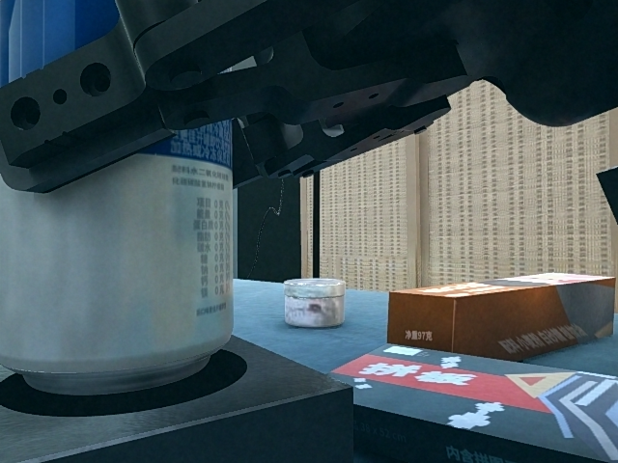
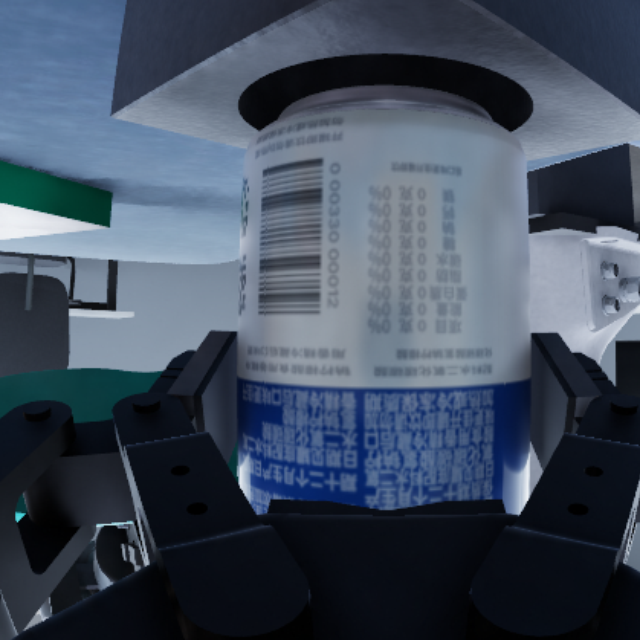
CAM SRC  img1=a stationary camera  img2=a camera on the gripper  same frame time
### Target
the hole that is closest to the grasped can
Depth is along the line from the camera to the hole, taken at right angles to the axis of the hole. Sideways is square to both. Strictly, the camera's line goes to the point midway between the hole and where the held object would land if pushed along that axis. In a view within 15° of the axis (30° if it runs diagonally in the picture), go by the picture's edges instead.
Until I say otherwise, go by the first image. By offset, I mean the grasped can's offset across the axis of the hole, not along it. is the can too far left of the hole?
yes
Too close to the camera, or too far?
Too far.
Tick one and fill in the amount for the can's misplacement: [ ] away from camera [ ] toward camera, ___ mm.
Away from camera, 1.4 mm
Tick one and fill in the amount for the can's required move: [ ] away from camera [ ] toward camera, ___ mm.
Toward camera, 1.4 mm
